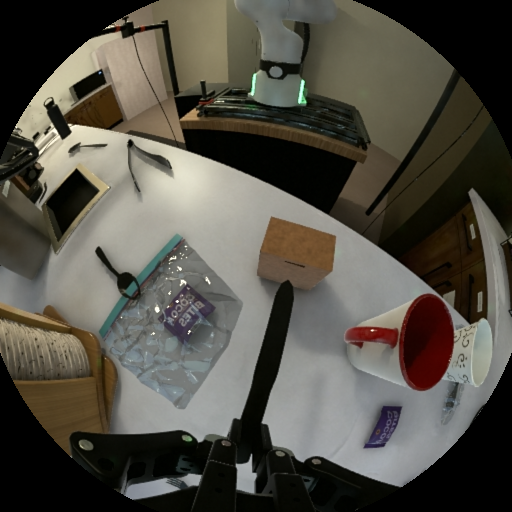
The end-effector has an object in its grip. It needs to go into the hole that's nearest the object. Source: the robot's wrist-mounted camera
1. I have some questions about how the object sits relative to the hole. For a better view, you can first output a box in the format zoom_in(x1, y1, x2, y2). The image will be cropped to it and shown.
zoom_in(250, 220, 360, 330)
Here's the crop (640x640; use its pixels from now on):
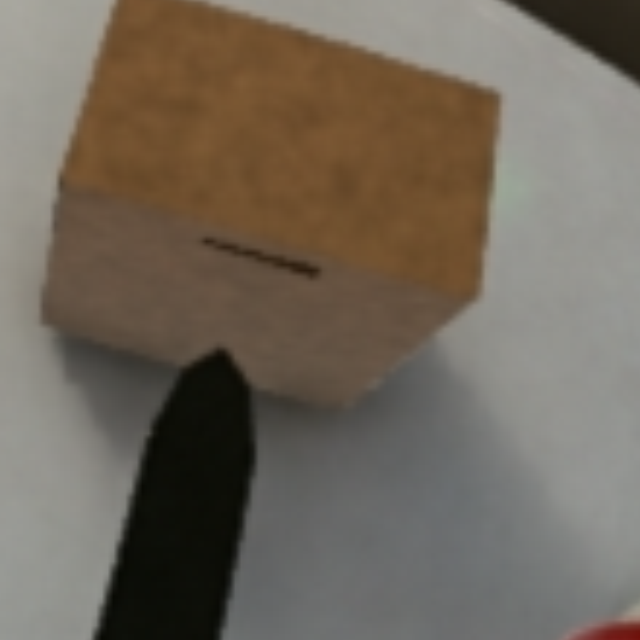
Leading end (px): [223, 347]
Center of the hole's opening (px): [260, 258]
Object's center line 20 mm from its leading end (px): [195, 473]
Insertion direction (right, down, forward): [0.29, -0.87, 0.40]
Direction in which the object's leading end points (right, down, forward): [0.27, -0.81, 0.53]
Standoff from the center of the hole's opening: 18.3 mm
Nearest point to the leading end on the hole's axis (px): [234, 365]
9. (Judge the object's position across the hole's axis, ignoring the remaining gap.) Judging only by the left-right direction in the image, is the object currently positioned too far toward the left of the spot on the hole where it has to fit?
Yes
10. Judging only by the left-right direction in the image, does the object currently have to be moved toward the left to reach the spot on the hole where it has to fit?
No
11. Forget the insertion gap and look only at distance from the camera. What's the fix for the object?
Move it away from the camera.
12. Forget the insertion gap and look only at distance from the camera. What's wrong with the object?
Too close to the camera.
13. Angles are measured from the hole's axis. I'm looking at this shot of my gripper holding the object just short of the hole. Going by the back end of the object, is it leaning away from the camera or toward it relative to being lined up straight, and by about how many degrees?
Toward the camera, 8°
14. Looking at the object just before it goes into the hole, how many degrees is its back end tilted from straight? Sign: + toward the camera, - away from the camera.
+8°
